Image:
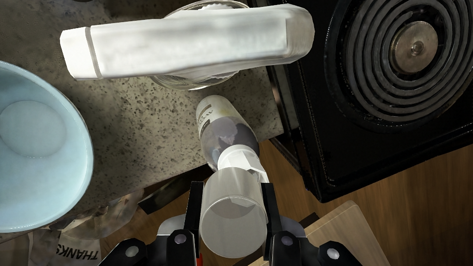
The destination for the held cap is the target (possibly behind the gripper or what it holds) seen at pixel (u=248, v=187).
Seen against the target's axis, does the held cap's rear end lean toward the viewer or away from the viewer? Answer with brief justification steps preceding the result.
Leading end at (232, 194)
30 mm back along its center line: (233, 217)
If it were straight, that would be at (241, 223)
The difference has a component of 8.5 px toward the viewer
At about 1.58 px/mm, that's 8.5 / 1.58 = 5.4 mm
Its rear end leans asin(5.4 / 30) = 10° that way, so its leading end points away from the viewer
Final answer: Toward

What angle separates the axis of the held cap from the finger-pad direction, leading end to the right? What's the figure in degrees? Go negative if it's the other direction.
0

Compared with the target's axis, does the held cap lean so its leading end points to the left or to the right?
Right
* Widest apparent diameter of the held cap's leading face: 56 px
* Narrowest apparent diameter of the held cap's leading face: 53 px
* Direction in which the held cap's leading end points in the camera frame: [-0.04, -0.18, 0.98]
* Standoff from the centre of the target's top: 5.4 mm
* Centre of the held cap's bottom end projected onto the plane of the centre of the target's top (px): (230, 189)
